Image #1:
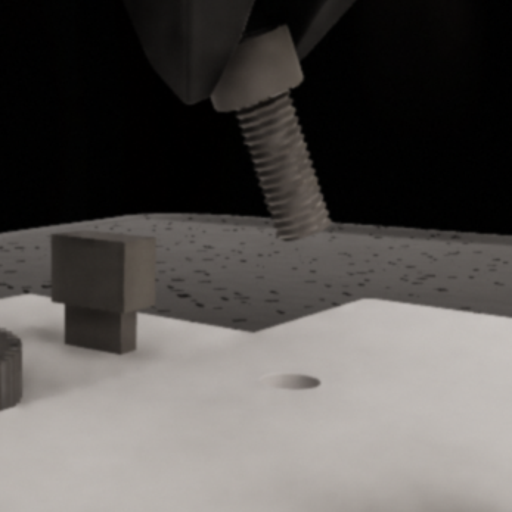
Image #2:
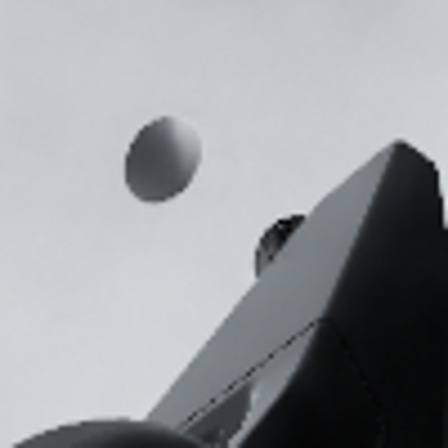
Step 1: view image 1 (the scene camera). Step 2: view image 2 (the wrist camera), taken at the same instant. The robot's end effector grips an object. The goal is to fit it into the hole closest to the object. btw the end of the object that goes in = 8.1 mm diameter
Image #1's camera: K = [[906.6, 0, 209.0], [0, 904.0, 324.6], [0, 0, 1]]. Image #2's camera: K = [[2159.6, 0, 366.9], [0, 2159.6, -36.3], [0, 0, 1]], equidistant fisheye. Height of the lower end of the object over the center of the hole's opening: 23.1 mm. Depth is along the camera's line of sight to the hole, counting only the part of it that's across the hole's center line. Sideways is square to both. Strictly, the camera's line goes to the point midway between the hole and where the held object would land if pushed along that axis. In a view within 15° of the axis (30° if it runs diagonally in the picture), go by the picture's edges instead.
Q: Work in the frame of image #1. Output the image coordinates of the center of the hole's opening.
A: [290, 380]
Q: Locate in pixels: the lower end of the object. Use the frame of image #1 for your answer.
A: [304, 230]
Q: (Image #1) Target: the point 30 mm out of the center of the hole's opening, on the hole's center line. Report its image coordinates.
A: [300, 181]
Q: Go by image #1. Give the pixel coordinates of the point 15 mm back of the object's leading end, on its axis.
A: [271, 131]
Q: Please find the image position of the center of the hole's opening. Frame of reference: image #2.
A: [164, 160]
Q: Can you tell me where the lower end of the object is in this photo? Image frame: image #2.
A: [293, 259]
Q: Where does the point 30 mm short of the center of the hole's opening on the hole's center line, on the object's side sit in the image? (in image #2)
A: [349, 273]
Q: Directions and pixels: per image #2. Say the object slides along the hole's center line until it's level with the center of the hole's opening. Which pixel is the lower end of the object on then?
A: [155, 173]
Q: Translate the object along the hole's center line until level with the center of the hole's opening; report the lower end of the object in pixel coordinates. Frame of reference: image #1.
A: [296, 382]
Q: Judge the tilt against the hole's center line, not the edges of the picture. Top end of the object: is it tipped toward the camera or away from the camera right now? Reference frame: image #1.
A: toward
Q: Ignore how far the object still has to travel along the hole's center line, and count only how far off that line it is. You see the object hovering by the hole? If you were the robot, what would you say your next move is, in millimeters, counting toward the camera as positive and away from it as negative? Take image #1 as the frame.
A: -1 mm
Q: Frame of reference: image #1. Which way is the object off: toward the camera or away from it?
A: Toward the camera, 1 mm.
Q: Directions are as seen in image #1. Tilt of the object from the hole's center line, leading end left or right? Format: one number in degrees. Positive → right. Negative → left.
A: 20
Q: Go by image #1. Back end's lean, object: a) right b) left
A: b
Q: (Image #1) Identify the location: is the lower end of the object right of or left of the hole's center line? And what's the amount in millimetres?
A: 1 mm right
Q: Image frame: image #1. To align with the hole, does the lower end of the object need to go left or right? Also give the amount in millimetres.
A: 1 mm left
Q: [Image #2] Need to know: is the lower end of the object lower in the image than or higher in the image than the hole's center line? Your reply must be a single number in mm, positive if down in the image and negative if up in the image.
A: 2
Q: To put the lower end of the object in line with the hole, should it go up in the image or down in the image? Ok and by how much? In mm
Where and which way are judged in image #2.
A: 2 mm up
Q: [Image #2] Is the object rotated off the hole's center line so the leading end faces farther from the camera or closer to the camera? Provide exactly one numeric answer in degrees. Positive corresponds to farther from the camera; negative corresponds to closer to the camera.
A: 22
